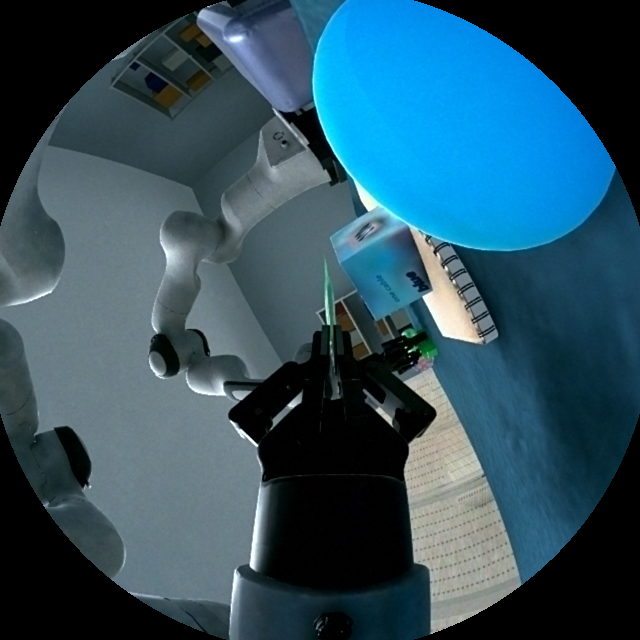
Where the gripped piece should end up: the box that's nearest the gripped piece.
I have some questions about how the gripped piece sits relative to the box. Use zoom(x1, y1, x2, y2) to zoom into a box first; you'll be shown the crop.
zoom(260, 180, 460, 380)
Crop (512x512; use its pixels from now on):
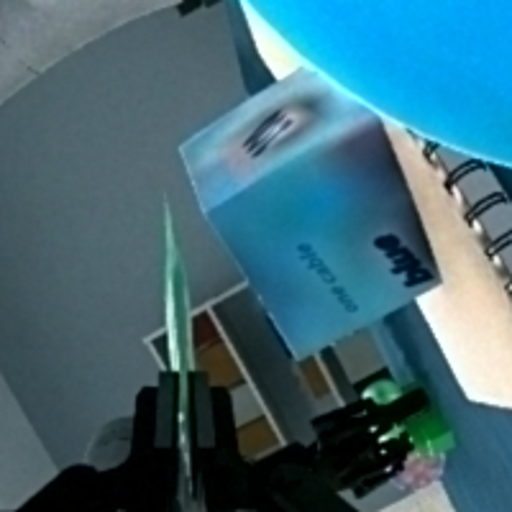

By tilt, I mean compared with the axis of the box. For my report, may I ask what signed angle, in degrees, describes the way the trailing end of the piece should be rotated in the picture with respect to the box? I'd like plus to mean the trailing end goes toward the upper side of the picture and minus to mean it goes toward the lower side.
-25°

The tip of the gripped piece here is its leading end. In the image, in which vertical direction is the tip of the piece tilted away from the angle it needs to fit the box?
Down

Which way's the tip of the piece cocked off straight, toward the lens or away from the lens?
Away
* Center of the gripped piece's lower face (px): (190,322)
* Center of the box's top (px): (236,248)
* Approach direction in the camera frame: [0.84, -0.47, -0.28]
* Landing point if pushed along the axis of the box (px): (256,285)
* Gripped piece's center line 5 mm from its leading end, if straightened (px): (179,328)
